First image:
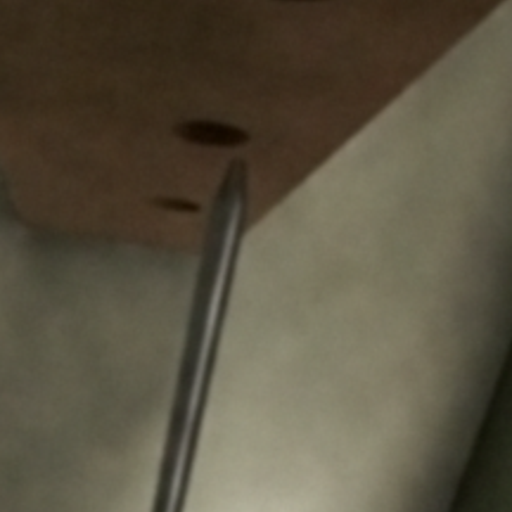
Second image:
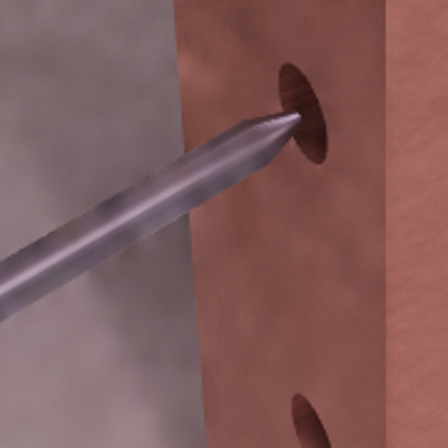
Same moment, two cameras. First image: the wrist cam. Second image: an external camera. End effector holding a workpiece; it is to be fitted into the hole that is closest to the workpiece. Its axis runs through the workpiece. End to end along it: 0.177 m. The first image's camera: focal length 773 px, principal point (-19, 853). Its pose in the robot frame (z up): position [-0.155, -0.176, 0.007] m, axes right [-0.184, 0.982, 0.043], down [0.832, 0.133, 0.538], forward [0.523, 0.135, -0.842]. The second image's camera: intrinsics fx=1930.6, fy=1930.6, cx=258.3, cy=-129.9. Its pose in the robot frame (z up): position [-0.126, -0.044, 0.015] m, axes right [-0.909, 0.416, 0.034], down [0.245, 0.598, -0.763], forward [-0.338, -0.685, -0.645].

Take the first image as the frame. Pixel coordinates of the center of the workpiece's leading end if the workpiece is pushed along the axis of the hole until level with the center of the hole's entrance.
(245, 131)
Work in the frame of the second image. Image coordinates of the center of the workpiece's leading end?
(298, 117)
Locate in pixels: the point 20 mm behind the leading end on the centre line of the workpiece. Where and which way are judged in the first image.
(197, 360)
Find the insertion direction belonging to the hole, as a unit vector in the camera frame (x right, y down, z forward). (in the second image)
[0.89, -0.27, 0.37]
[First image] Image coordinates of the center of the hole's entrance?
(210, 134)
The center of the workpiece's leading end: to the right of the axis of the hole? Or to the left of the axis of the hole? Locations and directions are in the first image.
Right
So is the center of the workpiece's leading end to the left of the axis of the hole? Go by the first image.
No
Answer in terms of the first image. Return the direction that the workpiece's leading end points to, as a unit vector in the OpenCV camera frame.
[0.05, -0.73, -0.68]
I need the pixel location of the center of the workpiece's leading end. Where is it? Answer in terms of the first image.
(238, 158)
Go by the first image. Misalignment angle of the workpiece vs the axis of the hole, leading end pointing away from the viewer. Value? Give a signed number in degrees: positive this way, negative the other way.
-11
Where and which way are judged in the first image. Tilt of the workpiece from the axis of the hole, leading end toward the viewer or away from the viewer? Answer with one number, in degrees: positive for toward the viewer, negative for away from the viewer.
11
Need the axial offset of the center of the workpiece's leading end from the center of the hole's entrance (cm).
0.2
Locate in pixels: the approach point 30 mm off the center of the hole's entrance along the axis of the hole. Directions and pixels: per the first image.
(146, 423)
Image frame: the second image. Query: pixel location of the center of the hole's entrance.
(302, 113)
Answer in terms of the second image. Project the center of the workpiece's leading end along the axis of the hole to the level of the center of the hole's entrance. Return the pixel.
(321, 108)
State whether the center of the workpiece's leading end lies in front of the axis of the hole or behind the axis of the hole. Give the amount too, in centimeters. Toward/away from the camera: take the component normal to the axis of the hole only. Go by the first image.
0.3 cm in front
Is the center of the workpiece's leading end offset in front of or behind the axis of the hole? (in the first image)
In front
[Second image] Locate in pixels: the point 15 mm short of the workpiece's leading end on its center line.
(151, 205)
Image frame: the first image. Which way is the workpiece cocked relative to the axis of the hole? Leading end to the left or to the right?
Left
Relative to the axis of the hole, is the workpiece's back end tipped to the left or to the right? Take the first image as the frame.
Right
